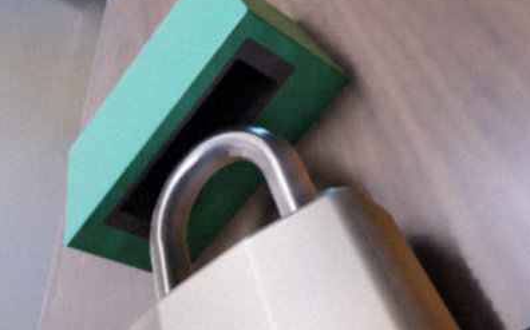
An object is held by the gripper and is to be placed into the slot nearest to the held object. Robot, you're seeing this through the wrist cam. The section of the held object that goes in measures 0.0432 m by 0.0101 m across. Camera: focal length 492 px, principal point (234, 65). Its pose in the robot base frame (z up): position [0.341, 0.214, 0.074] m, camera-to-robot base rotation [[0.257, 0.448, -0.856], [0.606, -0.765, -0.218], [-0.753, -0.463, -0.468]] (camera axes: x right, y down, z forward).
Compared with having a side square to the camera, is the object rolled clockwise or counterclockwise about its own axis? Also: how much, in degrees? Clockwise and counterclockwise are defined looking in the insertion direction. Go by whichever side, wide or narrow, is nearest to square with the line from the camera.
counterclockwise, 30°
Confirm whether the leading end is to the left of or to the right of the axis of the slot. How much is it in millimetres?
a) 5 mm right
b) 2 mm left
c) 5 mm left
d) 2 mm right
d
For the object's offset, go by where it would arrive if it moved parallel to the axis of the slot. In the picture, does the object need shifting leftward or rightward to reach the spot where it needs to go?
It needs shifting leftward.
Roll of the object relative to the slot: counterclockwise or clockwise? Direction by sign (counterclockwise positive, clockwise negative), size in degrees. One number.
-9
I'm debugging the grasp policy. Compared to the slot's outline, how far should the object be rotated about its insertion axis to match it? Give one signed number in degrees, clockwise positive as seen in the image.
-9°
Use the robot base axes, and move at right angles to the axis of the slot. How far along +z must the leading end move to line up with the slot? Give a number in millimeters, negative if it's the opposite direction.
-1
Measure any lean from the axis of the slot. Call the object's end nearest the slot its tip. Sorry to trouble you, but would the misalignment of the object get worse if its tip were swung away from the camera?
No
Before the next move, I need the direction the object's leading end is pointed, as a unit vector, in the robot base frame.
[-0.98, 0.14, 0.13]
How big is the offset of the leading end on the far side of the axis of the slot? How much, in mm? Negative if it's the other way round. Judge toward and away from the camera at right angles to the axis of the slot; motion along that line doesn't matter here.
-2
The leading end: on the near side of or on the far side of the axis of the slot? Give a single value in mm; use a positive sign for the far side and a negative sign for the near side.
-2
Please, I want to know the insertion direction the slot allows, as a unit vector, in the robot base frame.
[-1.00, 0.00, 0.00]
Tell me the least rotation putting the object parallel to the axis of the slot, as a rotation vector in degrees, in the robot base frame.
[0, -7, 8]
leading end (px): (203, 144)
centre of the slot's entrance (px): (196, 147)
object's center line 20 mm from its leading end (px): (227, 222)
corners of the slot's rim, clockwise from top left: (237, 57), (278, 82), (161, 225), (118, 210)
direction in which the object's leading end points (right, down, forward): [-0.26, -0.61, 0.75]
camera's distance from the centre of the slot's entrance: 11.1 cm
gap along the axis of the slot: 2 mm
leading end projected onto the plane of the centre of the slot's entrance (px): (201, 138)
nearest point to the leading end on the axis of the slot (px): (198, 153)
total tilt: 11°
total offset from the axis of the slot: 3 mm
